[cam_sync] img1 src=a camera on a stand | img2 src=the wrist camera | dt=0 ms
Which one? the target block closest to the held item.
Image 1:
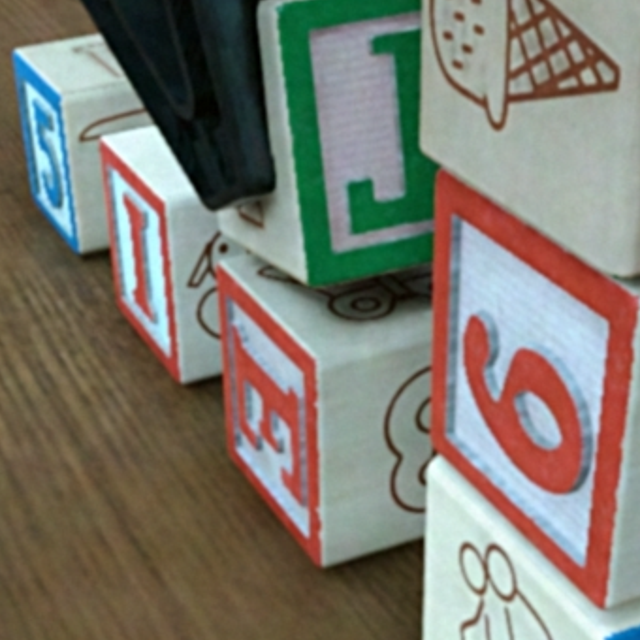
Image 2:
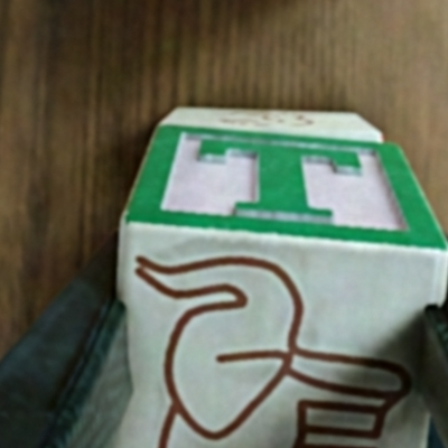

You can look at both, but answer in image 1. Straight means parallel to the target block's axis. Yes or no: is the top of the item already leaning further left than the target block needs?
yes

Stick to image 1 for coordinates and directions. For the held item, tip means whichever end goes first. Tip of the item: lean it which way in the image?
Left

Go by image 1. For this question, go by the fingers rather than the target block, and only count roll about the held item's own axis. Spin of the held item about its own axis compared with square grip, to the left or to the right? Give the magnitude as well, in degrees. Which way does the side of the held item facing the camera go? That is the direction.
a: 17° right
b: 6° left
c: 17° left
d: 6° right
b

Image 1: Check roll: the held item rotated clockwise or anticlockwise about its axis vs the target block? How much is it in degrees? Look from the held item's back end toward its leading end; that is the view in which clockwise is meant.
Clockwise, 3°

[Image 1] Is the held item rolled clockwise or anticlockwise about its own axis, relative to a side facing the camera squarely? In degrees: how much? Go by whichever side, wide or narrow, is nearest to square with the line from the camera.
Anticlockwise, 23°

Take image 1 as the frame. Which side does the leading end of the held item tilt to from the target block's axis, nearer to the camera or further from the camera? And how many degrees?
Nearer, 10°

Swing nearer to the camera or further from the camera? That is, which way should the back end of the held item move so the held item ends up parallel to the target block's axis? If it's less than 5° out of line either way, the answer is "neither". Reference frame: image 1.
Nearer

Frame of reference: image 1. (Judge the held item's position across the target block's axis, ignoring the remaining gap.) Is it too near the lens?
Yes
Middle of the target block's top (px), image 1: (374, 276)
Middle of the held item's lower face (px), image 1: (376, 238)
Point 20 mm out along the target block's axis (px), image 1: (373, 116)
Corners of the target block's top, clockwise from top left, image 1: (212, 257), (424, 208), (549, 298), (314, 359)
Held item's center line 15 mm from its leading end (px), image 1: (364, 110)
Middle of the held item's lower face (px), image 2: (267, 247)
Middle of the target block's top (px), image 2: (265, 244)
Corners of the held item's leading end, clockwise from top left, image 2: (157, 121), (399, 141), (373, 369), (141, 347)
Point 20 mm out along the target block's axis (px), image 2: (268, 288)
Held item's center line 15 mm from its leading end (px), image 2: (269, 308)
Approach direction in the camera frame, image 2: [0.03, 0.04, 1.00]
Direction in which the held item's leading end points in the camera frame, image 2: [0.03, -0.16, 0.99]
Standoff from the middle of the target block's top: 5.4 mm
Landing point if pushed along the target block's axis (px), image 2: (266, 237)
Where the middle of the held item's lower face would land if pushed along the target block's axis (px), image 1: (376, 279)
